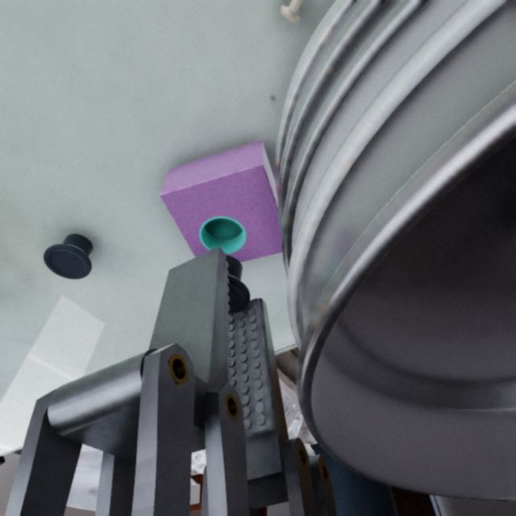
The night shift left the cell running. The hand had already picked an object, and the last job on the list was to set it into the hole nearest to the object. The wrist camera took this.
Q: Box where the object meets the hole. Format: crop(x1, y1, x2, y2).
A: crop(190, 210, 290, 310)
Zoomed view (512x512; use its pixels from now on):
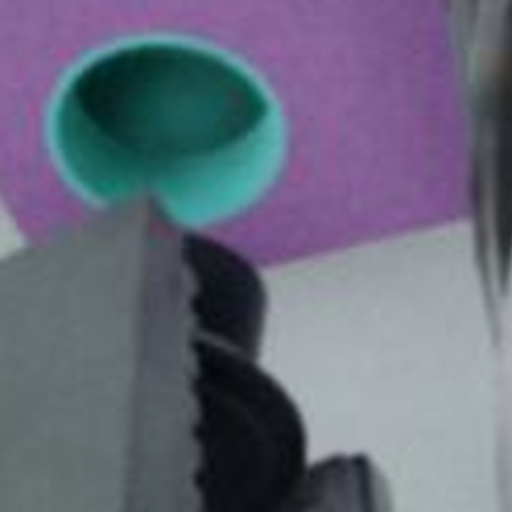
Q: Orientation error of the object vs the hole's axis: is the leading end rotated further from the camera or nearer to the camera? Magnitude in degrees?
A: 6° nearer
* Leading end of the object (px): (173, 294)
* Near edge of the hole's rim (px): (175, 45)
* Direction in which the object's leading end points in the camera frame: [0.05, -0.72, 0.69]
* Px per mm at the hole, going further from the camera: 8.4
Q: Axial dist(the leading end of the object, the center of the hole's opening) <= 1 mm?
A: No
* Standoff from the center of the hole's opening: 0.0222 m
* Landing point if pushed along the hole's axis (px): (189, 138)
